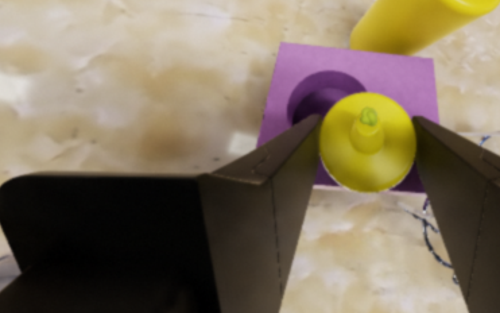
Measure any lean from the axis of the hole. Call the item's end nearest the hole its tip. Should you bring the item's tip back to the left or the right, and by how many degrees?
The left, 8°
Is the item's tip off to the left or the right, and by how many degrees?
The right, 8°
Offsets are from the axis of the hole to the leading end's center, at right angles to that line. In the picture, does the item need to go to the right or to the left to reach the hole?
It needs to go to the left.
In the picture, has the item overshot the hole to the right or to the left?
It has overshot to the right.
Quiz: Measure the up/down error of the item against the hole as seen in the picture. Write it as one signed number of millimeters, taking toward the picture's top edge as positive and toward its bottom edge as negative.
-19.1 mm
